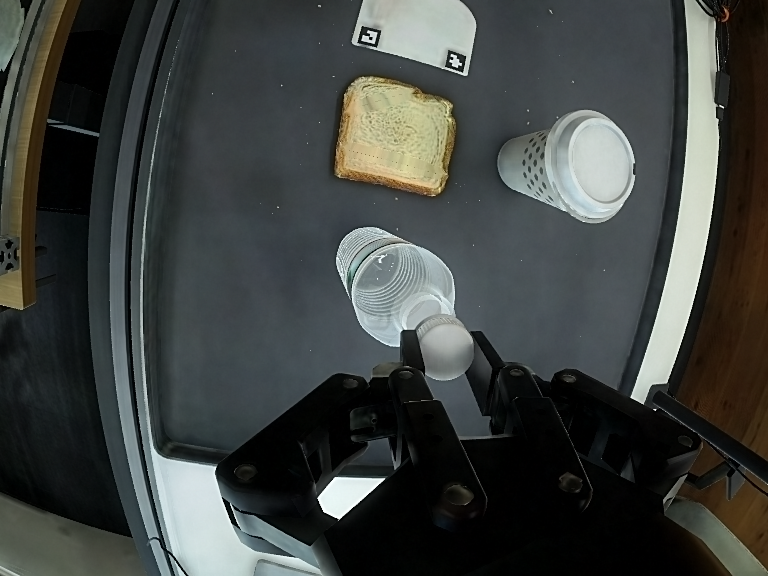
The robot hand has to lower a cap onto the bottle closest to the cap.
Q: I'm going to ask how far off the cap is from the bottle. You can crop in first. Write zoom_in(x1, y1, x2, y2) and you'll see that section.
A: zoom_in(350, 270, 470, 390)
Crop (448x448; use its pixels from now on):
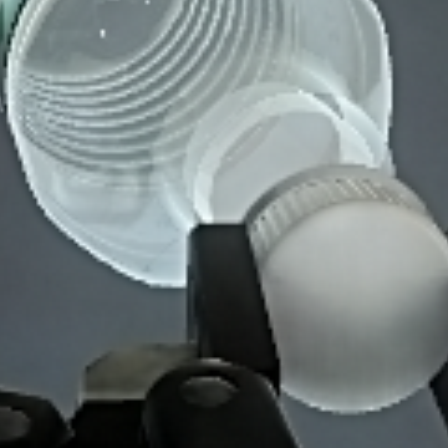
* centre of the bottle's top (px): [294, 195]
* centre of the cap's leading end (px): [333, 270]
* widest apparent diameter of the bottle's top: 176 px
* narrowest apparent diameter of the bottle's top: 157 px
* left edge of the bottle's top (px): [207, 201]
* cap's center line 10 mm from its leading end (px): [349, 294]
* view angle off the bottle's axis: 26°
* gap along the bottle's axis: 6 mm
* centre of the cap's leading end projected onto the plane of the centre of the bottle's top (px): [318, 252]
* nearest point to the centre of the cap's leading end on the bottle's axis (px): [309, 211]
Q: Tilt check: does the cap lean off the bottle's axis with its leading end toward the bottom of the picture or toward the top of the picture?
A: down
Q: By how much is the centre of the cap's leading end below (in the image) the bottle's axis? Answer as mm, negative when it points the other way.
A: 8
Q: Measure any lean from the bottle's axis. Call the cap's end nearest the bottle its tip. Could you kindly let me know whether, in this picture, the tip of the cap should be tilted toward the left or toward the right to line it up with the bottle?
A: The tip should be tilted toward the left.
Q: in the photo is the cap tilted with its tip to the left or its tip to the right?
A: right
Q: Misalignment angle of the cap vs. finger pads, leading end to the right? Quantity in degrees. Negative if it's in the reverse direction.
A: -1
